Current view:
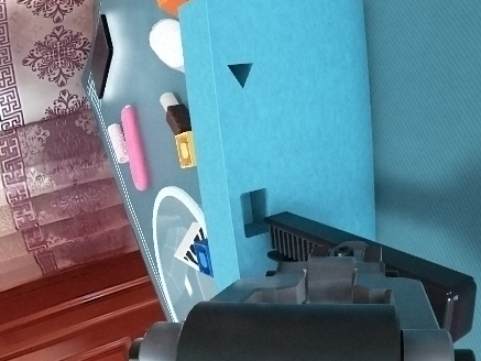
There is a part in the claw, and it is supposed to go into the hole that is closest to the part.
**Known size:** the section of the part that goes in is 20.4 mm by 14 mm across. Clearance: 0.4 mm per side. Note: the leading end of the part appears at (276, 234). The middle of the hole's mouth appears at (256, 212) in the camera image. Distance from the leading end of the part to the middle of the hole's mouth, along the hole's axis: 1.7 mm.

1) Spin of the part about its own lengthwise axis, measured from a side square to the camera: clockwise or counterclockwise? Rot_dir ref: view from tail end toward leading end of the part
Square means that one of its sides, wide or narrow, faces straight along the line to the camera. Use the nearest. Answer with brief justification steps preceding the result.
Across its leading end, its midline runs from (274, 213) to (278, 254)
Square to the camera, that would run from (284, 214) to (268, 253)
So it's rolled about 34° counterclockwise
=> counterclockwise
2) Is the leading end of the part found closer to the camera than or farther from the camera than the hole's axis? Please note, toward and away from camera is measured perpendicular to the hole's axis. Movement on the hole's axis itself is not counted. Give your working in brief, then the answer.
Leading end at (276, 234), hole at (256, 212)
Gap along the axis ≈ 1.7 mm
Pushed straight in, it lands at (274, 233)
Its miss has a component of 24.3 px farther from the camera
Scale that way ≈ 1.77 px/mm
Offset = 24.3 / 1.77 = 13.7 mm
=> farther
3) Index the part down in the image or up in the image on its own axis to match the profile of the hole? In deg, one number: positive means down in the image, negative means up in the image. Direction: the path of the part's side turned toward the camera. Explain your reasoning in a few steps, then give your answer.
Across its leading end, its midline runs from (274, 213) to (278, 254)
Matched to the hole, that would run from (274, 213) to (278, 253)
So it's rolled about 0°
=> 0
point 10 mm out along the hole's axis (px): (268, 217)
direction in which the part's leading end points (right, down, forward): [-0.57, -0.26, 0.78]
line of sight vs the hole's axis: 33°
